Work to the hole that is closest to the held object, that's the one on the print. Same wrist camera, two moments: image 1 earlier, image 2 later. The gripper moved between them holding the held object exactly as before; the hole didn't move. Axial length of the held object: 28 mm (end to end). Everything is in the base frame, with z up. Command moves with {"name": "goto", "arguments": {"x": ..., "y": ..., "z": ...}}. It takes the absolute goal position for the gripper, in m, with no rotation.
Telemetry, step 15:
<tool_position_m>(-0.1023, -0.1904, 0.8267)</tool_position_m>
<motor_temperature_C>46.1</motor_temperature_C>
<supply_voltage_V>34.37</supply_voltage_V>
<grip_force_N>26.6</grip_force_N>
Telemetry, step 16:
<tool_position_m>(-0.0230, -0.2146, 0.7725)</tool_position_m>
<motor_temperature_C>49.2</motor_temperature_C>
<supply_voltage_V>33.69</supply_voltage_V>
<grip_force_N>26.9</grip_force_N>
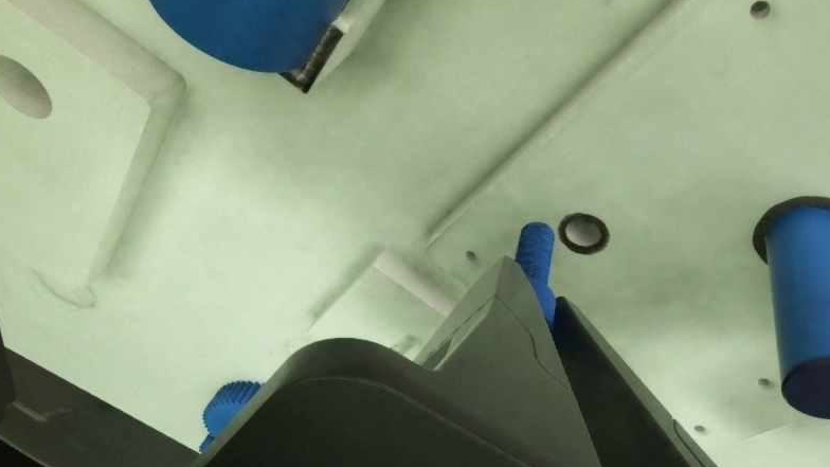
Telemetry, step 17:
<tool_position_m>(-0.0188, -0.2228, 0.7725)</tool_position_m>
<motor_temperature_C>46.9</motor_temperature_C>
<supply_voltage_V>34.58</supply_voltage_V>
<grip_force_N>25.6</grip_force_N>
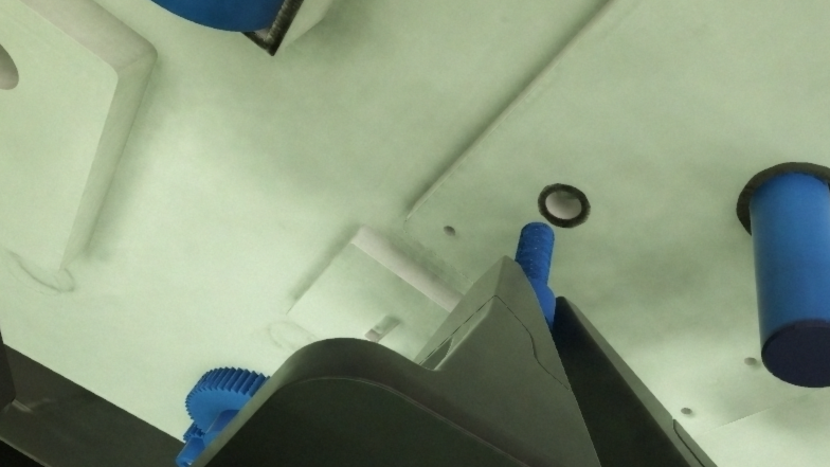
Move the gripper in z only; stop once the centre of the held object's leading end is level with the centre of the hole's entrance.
{"name": "goto", "arguments": {"x": -0.0188, "y": -0.2228, "z": 0.7647}}

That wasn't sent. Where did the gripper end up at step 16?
(-0.0230, -0.2146, 0.7725)
